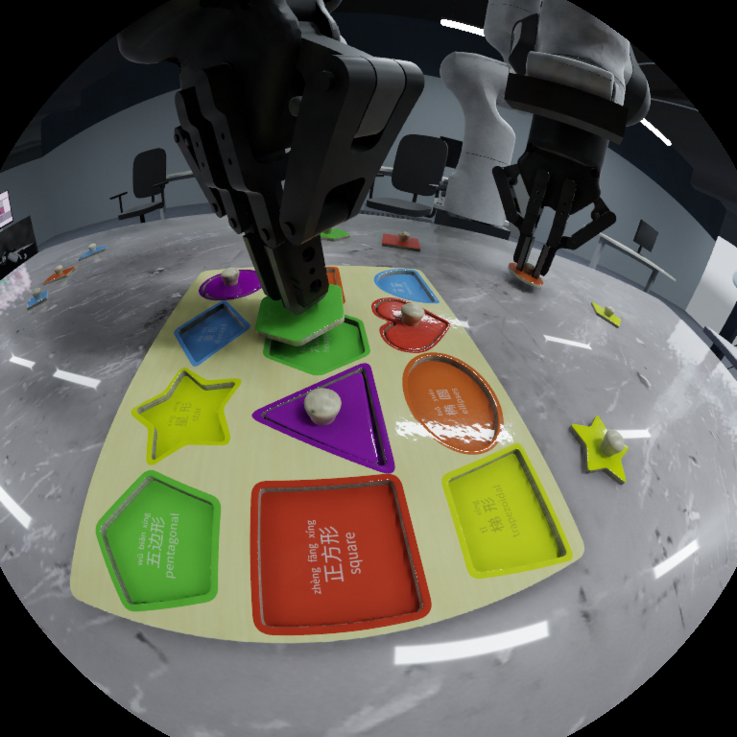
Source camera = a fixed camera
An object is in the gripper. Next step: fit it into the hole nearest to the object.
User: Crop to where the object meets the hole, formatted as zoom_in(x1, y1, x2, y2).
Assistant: zoom_in(180, 200, 380, 400)
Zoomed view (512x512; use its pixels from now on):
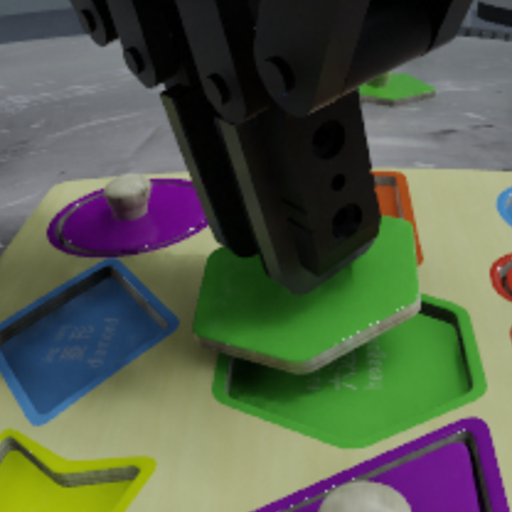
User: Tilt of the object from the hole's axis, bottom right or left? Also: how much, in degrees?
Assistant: Right, 11 degrees
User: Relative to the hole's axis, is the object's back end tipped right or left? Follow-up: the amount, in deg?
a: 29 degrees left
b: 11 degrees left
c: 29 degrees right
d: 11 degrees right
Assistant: b
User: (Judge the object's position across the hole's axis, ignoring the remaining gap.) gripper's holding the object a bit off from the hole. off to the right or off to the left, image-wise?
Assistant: to the left
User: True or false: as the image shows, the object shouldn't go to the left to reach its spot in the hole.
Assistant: True
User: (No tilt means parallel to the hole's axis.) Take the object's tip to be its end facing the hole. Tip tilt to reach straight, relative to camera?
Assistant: 8° toward the camera.
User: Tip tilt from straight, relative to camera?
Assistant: 8° away from the camera.
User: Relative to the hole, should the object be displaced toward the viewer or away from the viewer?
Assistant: Toward the viewer
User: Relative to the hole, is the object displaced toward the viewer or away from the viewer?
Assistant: Away from the viewer
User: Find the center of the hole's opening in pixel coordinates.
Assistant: (348, 348)
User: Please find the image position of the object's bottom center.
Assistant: (309, 285)
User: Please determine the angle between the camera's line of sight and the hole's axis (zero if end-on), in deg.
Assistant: 54 degrees
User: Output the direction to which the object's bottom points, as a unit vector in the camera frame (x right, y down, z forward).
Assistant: [0.05, 0.62, 0.78]
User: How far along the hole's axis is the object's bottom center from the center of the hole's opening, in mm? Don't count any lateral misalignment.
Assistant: 8.8 mm
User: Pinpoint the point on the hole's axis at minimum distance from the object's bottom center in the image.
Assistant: (348, 310)
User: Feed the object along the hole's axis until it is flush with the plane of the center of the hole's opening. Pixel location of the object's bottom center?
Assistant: (310, 321)
